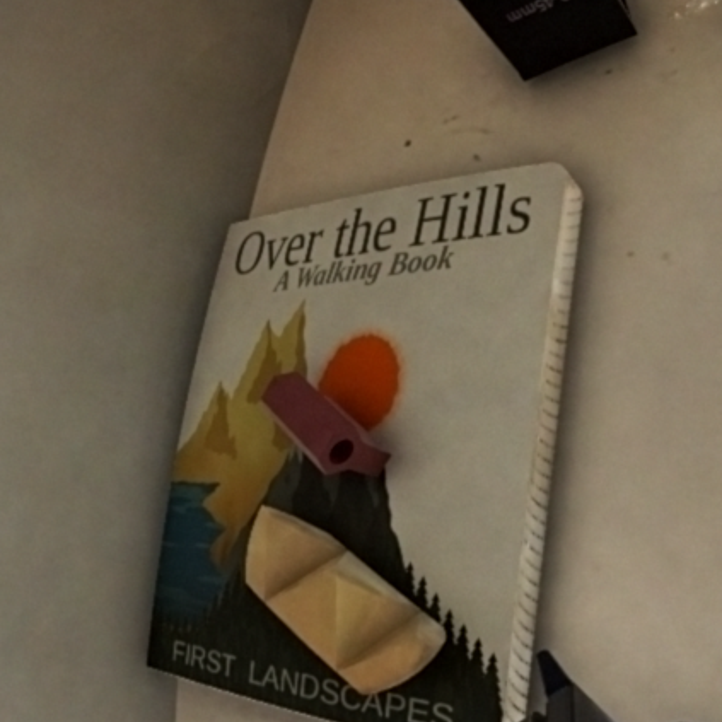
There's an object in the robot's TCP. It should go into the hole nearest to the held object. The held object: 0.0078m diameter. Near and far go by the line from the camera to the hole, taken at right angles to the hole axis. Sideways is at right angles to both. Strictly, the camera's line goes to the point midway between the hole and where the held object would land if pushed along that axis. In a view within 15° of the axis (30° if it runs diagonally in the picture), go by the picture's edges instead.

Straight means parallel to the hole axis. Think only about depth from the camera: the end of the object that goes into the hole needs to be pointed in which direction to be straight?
Toward the camera

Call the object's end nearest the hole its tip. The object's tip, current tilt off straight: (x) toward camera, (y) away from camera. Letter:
y

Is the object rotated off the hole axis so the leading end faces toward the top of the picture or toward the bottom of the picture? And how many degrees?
19° up

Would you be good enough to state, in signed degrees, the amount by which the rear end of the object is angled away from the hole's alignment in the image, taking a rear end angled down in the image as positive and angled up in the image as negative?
+19°

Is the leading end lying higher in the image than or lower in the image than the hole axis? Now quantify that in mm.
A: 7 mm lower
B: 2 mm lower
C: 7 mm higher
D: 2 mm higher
B

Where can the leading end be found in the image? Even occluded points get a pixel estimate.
(541, 652)

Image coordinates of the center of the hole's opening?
(341, 452)

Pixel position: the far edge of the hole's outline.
(348, 458)

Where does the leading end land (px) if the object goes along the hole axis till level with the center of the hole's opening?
(336, 456)

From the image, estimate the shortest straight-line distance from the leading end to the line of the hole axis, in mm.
2

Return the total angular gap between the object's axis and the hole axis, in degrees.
23
